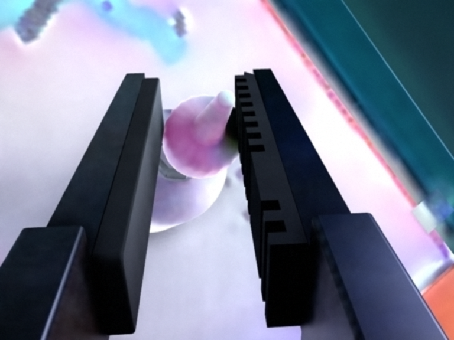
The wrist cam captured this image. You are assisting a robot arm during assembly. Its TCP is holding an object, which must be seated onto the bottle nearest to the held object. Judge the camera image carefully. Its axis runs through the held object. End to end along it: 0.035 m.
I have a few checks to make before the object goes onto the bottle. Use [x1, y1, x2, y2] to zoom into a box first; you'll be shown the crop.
[100, 80, 270, 250]
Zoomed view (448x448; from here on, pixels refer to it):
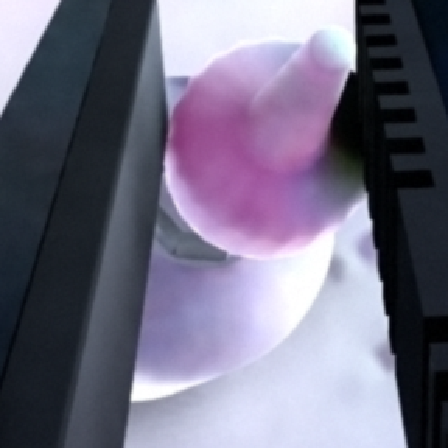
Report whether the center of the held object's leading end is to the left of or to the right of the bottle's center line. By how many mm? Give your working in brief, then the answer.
Leading end at (261, 162), bottle at (206, 186)
Gap along the axis ≈ 13.5 mm
Pushed straight on, it lands at (244, 198)
Its miss has a component of 38.2 px to the right
Scale that way ≈ 10.61 px/mm
Offset = 38.2 / 10.61 = 3.6 mm
Answer: 3.6 mm right
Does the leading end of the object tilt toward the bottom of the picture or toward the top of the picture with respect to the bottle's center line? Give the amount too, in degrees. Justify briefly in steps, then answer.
Leading end at (261, 162)
30 mm back along its center line: (312, 67)
If it were straight, that would be at (320, 39)
The difference has a component of 27.7 px toward the bottom of the picture
At about 15.72 px/mm, that's 27.7 / 15.72 = 1.8 mm
Its top leans asin(1.8 / 30) = 3° that way, so its leading end points toward the top of the picture
Answer: 3 degrees up
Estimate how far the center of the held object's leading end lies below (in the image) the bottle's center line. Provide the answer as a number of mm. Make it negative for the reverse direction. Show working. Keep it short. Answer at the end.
Leading end at (261, 162), bottle at (206, 186)
Gap along the axis ≈ 13.5 mm
Pushed straight on, it lands at (244, 198)
Its miss has a component of 10.7 px toward the bottom of the picture
Scale that way ≈ 10.33 px/mm
Offset = 10.7 / 10.33 = 1.0 mm
Answer: 1.0
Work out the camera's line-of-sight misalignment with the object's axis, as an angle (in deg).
13
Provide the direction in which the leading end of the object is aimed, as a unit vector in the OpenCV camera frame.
[-0.16, 0.13, 0.98]
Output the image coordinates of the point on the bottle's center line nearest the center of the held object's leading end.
(218, 148)
